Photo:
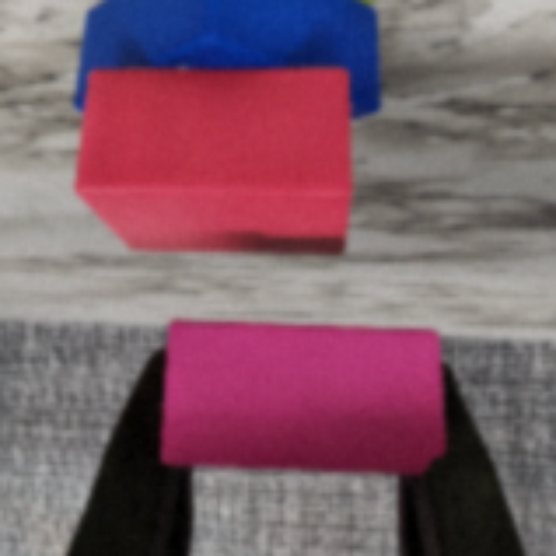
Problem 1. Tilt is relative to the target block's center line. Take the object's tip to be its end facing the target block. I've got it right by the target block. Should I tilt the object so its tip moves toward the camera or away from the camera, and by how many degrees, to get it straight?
Tip away from the camera, 4°
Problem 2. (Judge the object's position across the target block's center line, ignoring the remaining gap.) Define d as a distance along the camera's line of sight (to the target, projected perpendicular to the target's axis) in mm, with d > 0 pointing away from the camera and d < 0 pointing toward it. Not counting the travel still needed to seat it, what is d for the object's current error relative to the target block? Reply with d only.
8.7
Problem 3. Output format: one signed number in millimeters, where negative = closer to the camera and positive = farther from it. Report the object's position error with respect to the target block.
8.7
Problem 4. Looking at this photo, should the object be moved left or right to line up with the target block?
It should be moved left.
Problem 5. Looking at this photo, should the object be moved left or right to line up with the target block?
It should be moved left.
